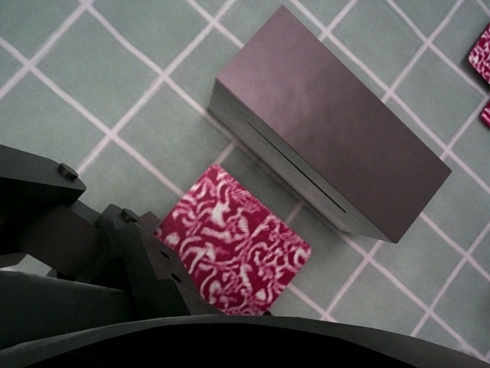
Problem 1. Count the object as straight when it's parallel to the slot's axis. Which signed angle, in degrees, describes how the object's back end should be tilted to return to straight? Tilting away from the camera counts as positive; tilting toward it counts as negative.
+2°
